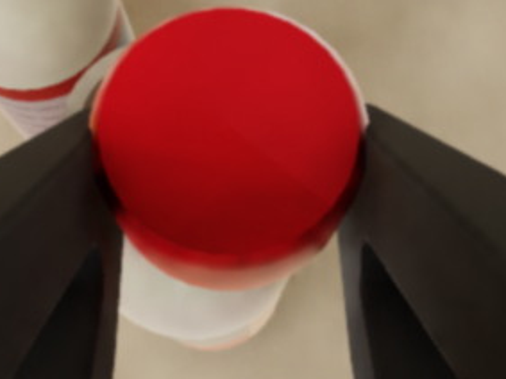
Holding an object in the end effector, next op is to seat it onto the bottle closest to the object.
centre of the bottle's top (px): (155, 126)
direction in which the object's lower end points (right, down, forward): [0.00, 0.29, 0.96]
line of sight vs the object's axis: 15°
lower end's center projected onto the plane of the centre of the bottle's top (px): (230, 178)
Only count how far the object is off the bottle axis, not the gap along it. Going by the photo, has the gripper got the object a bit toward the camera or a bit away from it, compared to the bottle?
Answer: A bit toward the camera, 8 mm.
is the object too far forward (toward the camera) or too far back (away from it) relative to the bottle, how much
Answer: too far forward, 8 mm
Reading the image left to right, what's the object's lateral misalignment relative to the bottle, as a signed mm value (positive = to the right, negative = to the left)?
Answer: +7 mm
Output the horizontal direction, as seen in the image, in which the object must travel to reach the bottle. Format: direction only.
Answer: left
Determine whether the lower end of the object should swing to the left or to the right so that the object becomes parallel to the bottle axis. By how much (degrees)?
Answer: 1° right
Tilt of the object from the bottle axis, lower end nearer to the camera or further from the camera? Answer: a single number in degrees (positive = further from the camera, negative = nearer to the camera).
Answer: 1
